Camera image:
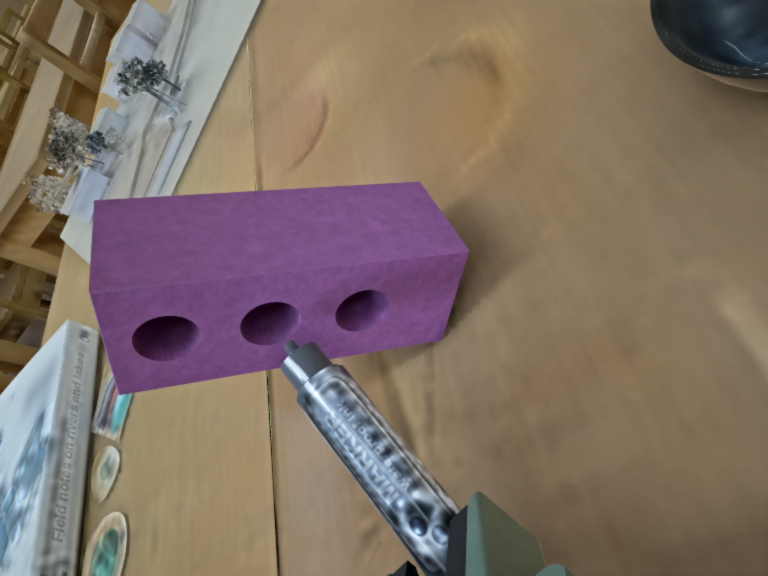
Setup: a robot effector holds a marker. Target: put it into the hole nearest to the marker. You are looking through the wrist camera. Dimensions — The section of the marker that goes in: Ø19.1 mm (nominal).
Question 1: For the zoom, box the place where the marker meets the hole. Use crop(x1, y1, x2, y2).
crop(190, 190, 460, 460)
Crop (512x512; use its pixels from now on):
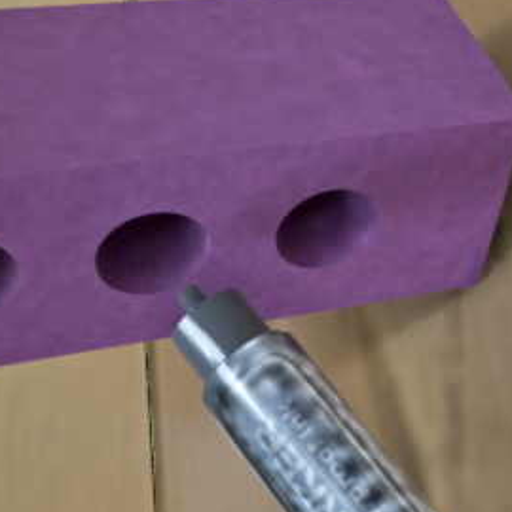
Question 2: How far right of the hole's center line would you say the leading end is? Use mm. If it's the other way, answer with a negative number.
3
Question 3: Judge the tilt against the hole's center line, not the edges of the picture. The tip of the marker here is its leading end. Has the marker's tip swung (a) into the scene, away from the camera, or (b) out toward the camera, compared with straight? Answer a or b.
b
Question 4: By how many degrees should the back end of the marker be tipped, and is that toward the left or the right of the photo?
20°, toward the left.
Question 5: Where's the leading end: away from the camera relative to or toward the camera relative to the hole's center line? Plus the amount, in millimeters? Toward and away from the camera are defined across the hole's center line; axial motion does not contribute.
0 mm
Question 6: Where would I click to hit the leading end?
[183, 287]
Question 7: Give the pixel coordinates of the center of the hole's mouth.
[153, 254]
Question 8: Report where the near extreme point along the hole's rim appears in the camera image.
[142, 215]
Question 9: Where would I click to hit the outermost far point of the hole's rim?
[164, 291]
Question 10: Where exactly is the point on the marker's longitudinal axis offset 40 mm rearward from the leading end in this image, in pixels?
[320, 462]
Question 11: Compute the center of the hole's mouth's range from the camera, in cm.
19.5 cm
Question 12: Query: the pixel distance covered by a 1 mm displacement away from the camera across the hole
3.7
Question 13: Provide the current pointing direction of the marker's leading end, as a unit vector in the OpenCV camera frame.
[-0.63, -0.69, 0.36]
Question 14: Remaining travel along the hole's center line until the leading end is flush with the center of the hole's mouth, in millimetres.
10 mm
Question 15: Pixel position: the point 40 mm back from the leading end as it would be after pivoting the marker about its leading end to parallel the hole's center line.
[237, 476]
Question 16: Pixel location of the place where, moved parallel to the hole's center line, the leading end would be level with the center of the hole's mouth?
[171, 247]
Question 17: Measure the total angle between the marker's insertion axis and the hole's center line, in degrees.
26°
